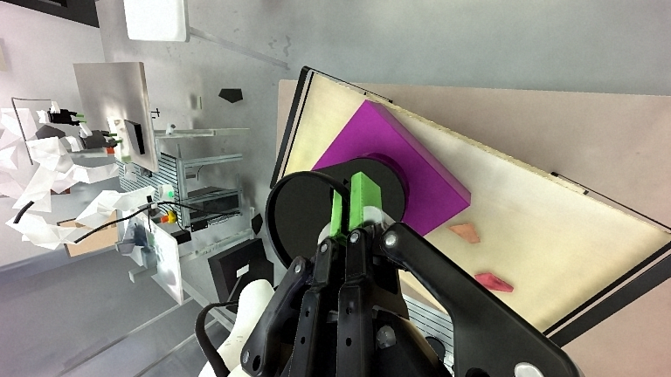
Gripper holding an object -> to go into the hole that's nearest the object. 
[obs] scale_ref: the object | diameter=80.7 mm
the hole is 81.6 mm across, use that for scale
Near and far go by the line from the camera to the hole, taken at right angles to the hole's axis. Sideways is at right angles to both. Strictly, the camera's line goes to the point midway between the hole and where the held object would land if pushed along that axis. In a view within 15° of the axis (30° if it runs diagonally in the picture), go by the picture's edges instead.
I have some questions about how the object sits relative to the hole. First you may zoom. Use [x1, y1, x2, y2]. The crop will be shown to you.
[280, 80, 480, 280]
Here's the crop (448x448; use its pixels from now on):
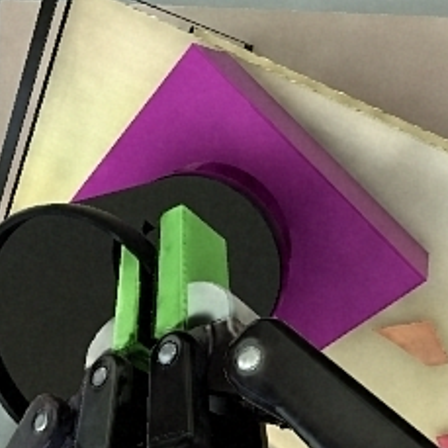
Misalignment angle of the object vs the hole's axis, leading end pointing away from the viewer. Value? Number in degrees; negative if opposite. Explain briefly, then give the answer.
Leading end at (197, 260)
50 mm back along its center line: (143, 293)
If it were straight, that would be at (142, 292)
The difference has a component of 0.4 px toward the viewer
At about 2.25 px/mm, that's 0.4 / 2.25 = 0.2 mm
Its rear end leans asin(0.2 / 50) = 0° that way
Answer: 0
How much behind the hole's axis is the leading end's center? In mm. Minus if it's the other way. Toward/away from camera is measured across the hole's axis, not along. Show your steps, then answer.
Leading end at (197, 260), hole at (208, 243)
Gap along the axis ≈ 29.8 mm
Pushed straight in, it lands at (221, 246)
Its miss has a component of 10.0 px toward the viewer
Scale that way ≈ 1.83 px/mm
Offset = 10.0 / 1.83 = 5.5 mm
Answer: -5.5
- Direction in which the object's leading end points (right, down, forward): [0.51, -0.21, 0.83]
